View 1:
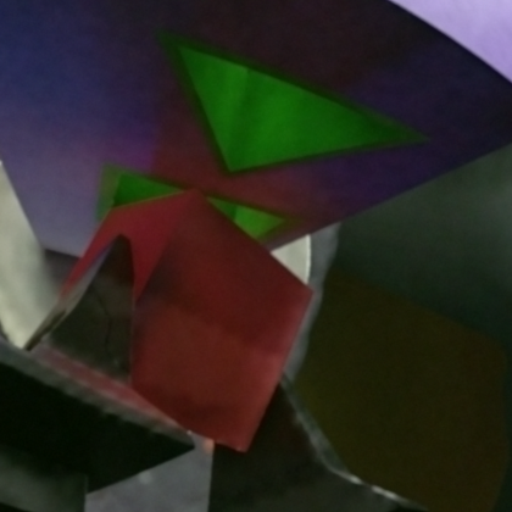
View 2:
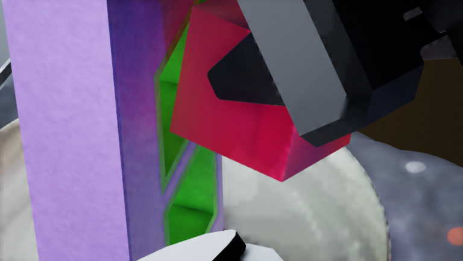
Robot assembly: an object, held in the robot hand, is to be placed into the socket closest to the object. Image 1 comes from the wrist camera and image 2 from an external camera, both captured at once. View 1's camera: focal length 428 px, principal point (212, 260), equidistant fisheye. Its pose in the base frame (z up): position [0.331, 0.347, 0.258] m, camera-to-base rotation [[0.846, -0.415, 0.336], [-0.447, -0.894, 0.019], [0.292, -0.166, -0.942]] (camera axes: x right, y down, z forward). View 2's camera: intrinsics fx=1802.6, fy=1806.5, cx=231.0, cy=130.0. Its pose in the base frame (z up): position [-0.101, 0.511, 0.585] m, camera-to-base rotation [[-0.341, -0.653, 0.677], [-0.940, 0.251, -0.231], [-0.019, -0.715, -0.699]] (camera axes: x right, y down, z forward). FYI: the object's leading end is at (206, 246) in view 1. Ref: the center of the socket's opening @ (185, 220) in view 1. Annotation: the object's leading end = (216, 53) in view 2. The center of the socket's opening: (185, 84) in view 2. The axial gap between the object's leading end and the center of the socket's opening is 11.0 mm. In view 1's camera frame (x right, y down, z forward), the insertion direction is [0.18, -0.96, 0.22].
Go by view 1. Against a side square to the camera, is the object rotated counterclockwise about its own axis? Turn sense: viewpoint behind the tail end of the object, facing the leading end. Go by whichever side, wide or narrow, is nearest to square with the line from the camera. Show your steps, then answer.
Across its leading end, its midline runs from (144, 199) to (257, 286)
Square to the camera, that would run from (134, 210) to (278, 283)
So it's rolled about 31° clockwise
=> No
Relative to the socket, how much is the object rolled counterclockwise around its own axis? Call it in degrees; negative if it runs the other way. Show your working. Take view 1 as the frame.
Across its leading end, its midline runs from (144, 199) to (257, 286)
Matched to the socket, that would run from (135, 206) to (273, 285)
So it's rolled about 22° clockwise
=> -22
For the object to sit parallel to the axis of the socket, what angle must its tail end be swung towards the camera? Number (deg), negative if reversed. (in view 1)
-4
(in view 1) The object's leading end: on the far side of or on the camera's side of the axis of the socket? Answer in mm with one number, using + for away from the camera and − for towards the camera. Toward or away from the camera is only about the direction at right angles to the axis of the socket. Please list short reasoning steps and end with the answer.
View 1: leading end at (206, 246), socket at (185, 220)
View 2: leading end at (216, 53), socket at (185, 84)
Let g be the gap along the axis, d the offset away from view 1's camera, and s the offset to the right in view 1
s ≈ 8.3 mm
In view 1 it looks 6.6 mm out along the axis: 0.95 g + 0.3 d - 0.01 s = 6.6
In view 2 it looks -13.9 mm across the axis (down is positive): 0.55 d - 0.84 s = -13.9
Solving: g = 11.0 mm, d = -12.6 mm
=> -12.6
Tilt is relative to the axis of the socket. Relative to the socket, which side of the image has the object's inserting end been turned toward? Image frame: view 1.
Right
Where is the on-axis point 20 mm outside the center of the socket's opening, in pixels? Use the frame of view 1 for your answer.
(173, 277)
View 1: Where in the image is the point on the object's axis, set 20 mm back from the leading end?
(177, 305)
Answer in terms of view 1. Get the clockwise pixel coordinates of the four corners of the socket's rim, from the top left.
(119, 173), (286, 219), (229, 252), (108, 221)
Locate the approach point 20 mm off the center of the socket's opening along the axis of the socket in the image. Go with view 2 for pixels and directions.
(235, 95)
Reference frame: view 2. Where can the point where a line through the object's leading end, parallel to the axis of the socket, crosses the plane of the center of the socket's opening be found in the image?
(189, 47)
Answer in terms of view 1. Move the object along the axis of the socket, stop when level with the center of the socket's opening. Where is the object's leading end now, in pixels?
(212, 213)
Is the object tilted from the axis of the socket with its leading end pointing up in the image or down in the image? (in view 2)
Up
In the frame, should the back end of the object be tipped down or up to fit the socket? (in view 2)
up
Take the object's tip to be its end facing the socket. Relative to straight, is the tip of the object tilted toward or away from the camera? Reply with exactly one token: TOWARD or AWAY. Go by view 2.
AWAY
